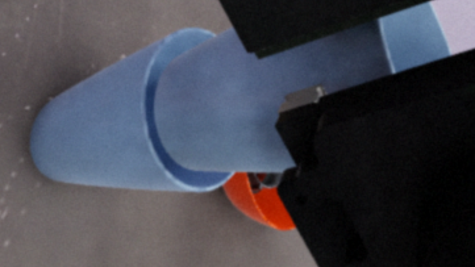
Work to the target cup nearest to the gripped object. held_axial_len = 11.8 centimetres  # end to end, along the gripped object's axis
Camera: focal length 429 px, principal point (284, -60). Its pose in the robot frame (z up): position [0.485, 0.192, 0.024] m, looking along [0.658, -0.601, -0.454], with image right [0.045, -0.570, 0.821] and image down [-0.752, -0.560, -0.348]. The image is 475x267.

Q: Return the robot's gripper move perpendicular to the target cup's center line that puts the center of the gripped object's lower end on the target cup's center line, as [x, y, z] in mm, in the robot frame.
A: [11.5, -18.9, 0.0]
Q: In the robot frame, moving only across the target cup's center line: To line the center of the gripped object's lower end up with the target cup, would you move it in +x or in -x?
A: +x
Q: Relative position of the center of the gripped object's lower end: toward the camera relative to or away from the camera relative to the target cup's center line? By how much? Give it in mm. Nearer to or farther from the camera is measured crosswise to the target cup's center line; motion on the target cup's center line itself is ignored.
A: Toward, 22 mm
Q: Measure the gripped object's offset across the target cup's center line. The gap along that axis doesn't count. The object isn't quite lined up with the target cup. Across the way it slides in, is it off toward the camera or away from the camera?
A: toward
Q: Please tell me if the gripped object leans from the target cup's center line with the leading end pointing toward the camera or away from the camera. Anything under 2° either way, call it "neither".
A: neither
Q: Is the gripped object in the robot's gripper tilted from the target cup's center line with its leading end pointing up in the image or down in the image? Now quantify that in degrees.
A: Down, 0.8°
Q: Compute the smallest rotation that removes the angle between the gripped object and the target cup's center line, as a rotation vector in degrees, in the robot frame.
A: [1, 0, 0]
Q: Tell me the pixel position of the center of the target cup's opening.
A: (204, 103)
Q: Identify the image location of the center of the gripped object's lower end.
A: (197, 108)
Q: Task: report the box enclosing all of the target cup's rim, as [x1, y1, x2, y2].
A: [145, 31, 250, 186]
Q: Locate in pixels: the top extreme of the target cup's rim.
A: (193, 30)
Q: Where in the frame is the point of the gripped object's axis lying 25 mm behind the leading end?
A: (235, 98)
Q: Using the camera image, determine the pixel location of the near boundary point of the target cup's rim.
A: (146, 116)
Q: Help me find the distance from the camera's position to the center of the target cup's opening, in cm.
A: 26.0 cm
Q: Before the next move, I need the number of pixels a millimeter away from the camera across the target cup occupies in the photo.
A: 1.3
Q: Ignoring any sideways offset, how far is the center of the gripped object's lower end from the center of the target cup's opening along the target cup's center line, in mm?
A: 15 mm
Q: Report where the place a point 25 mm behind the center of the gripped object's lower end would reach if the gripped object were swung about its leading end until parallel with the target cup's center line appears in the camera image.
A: (236, 99)
